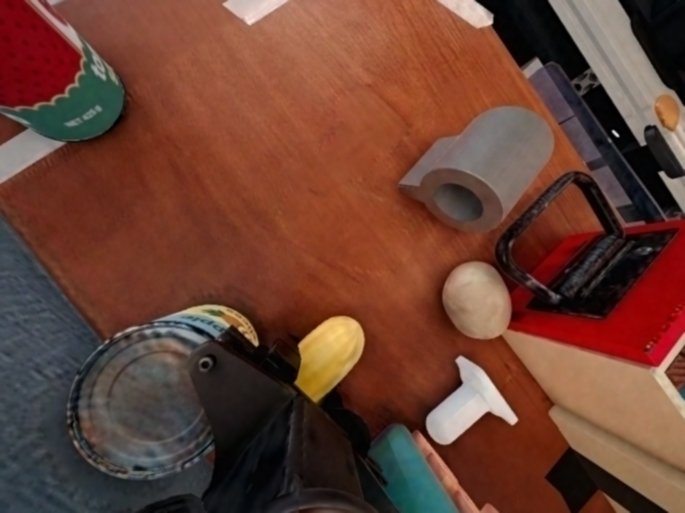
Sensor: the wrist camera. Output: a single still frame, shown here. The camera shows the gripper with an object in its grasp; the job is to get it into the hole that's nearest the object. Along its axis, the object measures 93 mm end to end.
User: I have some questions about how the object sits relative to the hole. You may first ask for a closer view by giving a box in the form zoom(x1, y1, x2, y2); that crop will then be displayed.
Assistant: zoom(220, 103, 630, 513)
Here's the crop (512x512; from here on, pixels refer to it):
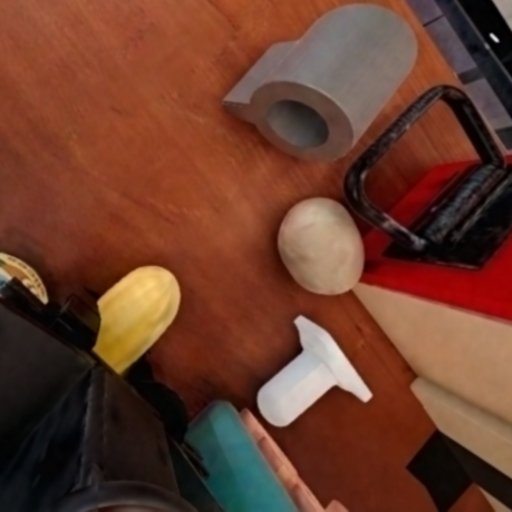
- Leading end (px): [171, 276]
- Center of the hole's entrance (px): [295, 125]
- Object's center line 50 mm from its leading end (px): [100, 343]
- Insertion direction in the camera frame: [0.66, -0.74, 0.16]
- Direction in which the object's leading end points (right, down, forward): [0.67, -0.71, -0.22]
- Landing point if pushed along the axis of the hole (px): [298, 122]
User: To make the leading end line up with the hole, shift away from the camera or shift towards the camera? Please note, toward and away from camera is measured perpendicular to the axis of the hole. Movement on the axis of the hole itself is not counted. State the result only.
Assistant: Away
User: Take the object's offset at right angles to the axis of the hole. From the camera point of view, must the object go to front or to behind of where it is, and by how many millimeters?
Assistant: To behind, 2.9 mm
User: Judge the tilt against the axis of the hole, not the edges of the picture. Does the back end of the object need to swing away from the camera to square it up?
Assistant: No
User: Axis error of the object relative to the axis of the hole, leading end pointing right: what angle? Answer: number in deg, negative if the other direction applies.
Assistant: 6.7
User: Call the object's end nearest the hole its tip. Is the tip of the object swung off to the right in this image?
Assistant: Yes.
